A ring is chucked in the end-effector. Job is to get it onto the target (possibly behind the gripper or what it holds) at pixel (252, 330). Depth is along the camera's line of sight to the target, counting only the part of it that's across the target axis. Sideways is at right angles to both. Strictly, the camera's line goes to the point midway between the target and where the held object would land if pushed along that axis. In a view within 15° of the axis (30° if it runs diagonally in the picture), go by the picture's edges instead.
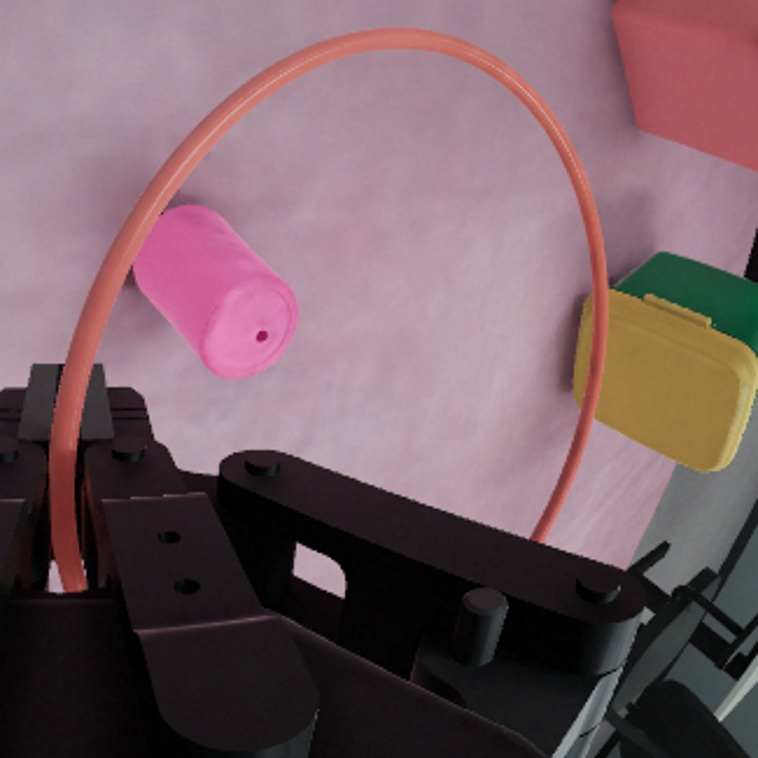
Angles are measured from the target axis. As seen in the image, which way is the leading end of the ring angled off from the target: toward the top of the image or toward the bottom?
bottom

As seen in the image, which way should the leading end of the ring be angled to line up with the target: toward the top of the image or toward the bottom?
top

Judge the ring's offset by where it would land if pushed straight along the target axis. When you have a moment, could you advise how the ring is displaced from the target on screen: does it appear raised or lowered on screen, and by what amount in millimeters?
Raised, 7.4 mm
